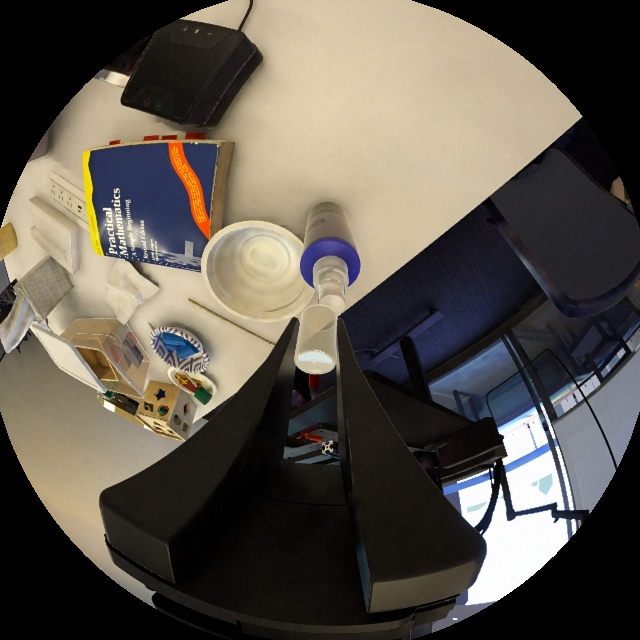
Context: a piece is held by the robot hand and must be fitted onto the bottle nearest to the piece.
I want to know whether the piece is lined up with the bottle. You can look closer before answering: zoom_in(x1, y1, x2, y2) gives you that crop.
zoom_in(260, 270, 370, 380)
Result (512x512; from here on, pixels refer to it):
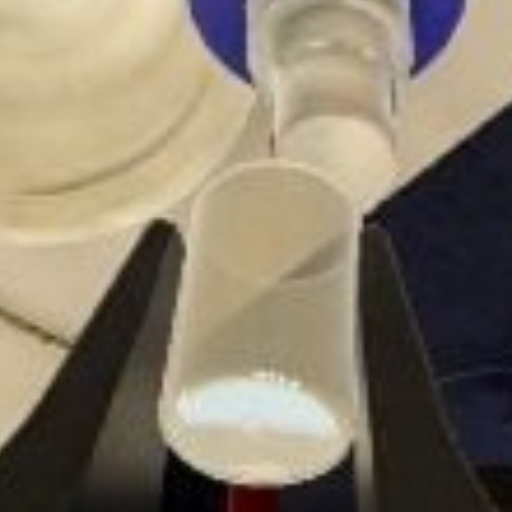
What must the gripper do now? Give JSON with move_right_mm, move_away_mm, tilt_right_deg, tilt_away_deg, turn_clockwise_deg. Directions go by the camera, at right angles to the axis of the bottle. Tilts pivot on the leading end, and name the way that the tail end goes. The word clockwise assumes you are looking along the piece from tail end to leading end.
{"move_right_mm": 8.2, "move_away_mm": 0.6, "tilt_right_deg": 3, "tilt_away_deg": -1, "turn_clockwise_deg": 0}
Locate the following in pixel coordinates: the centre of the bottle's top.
[335, 167]
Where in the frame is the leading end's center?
[276, 225]
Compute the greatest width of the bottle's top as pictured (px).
123 px
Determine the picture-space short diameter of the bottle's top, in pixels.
96 px
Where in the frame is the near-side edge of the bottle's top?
[335, 117]
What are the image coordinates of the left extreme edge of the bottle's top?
[273, 168]
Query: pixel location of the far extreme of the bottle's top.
[335, 214]
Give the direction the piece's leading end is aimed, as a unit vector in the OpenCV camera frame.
[0.07, -0.68, 0.73]
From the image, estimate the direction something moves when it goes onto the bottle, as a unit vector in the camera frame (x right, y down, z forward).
[0.01, -0.67, 0.74]
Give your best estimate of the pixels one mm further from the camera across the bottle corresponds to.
5.6
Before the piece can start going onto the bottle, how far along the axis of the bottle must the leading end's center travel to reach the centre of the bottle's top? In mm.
13 mm
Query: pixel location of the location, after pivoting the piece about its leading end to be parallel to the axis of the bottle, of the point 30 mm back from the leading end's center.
[274, 406]
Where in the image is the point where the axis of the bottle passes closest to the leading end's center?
[338, 227]
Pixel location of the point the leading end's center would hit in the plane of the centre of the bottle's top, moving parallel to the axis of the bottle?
[277, 165]
